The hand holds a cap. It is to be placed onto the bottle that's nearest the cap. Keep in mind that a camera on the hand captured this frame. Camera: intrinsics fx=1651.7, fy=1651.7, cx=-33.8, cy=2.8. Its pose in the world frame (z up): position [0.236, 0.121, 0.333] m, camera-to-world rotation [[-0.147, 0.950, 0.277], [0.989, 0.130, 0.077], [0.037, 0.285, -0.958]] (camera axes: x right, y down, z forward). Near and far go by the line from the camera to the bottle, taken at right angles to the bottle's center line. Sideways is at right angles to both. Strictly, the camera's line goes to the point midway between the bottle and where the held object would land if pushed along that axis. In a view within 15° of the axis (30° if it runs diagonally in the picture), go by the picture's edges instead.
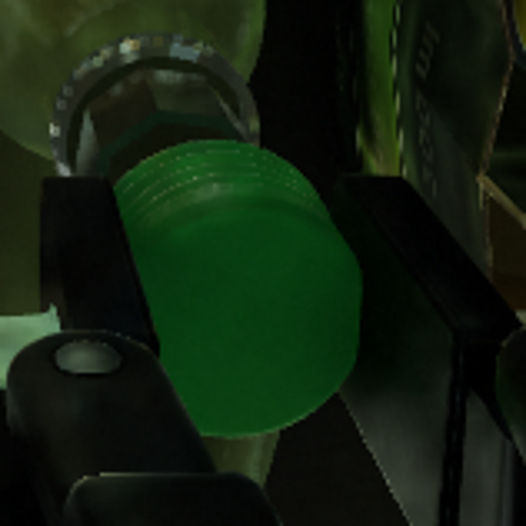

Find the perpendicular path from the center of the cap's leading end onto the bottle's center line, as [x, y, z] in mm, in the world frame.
[-1.2, -1.3, 0.0]
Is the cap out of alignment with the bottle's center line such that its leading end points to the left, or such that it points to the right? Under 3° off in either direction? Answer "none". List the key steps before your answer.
Leading end at (206, 249)
10 mm back along its center line: (223, 288)
If it were straight, that would be at (223, 292)
The difference has a component of 1.8 px to the right
At about 10.01 px/mm, that's 1.8 / 10.01 = 0.2 mm
Its rear end leans asin(0.2 / 10) = 1° that way, so its leading end points to the left
Final answer: none
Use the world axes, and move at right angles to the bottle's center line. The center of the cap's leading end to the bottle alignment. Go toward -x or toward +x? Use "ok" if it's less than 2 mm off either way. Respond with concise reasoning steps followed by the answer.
Move to the right ≈ -0.5 mm, along [-0.51, 0.86, 0.00]
Move away from the viewer ≈ -1.7 mm, along [0.86, 0.51, 0.00]
x: -0.5 × -0.51 + -1.7 × 0.86 = -1.2 mm
Final answer: ok
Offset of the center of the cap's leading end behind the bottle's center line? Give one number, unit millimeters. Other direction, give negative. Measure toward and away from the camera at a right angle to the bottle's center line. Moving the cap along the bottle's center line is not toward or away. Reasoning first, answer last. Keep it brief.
Leading end at (206, 249), bottle at (177, 193)
Gap along the axis ≈ 12.1 mm
Pushed straight on, it lands at (187, 203)
Its miss has a component of 13.6 px away from the viewer
Scale that way ≈ 8.12 px/mm
Offset = 13.6 / 8.12 = 1.7 mm
Final answer: +1.7
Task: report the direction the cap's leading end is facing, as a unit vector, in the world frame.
[0.04, 0.00, -1.00]
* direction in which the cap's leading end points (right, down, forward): [-0.04, -0.24, 0.97]
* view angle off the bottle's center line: 25°
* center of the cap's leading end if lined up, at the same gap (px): (195, 238)
